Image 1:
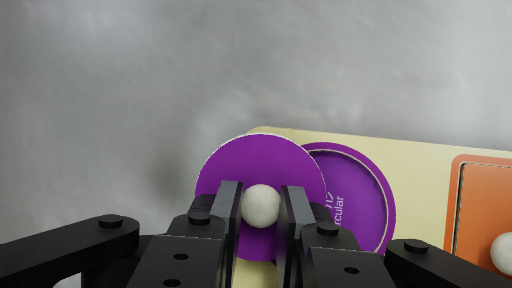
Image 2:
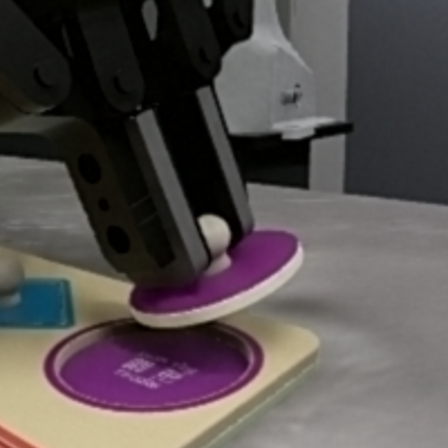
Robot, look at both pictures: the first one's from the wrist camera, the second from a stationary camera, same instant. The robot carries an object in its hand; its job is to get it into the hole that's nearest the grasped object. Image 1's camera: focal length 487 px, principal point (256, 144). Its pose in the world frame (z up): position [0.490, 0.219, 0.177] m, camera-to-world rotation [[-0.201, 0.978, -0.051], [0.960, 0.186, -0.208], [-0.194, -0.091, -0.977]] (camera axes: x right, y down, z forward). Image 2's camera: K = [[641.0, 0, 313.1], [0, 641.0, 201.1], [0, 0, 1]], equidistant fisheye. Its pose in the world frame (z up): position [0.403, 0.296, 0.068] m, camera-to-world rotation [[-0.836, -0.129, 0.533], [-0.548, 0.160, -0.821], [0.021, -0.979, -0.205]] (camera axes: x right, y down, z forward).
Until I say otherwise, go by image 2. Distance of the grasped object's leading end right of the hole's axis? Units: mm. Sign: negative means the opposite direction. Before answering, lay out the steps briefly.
Leading end at (217, 280), hole at (153, 356)
Gap along the axis ≈ 13.0 mm
Pushed straight in, it lands at (218, 331)
Its miss has a component of 66.3 px right
Scale that way ≈ 4.32 px/mm
Offset = 66.3 / 4.32 = 15.3 mm
So: 15.3
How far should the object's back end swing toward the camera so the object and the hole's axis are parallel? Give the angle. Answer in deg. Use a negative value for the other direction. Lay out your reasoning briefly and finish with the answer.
If it were straight, the object would be seen about 71° from end-on
It's seen about 70° from end-on
Its back end leans 71 - 70 = 1° toward the camera, so its leading end points away from the camera
So: -1
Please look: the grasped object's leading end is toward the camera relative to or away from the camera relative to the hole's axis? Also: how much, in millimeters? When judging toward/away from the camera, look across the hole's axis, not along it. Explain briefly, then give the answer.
Leading end at (217, 280), hole at (153, 356)
Gap along the axis ≈ 13.0 mm
Pushed straight in, it lands at (218, 331)
Its miss has a component of 23.0 px away from the camera
Scale that way ≈ 1.79 px/mm
Offset = 23.0 / 1.79 = 12.8 mm
So: away, 12.8 mm
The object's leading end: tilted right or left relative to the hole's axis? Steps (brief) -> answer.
Leading end at (217, 280)
10 mm back along its center line: (202, 242)
If it were straight, that would be at (216, 239)
The difference has a component of 13.7 px left
At about 4.33 px/mm, that's 13.7 / 4.33 = 3.2 mm
Its back end leans asin(3.2 / 10) = 19° that way, so its leading end points right
So: right
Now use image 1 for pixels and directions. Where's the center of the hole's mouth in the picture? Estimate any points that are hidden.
(322, 212)
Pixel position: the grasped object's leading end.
(260, 196)
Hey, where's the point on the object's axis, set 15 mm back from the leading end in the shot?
(260, 209)
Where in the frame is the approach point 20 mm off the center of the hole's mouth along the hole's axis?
(318, 216)
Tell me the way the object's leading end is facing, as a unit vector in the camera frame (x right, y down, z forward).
[0.00, -0.16, 0.99]
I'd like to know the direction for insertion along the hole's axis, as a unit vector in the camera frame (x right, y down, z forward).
[0.19, 0.09, 0.98]
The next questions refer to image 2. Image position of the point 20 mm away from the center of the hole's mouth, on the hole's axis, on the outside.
(147, 270)
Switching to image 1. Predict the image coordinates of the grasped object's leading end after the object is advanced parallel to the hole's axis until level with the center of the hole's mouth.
(267, 195)
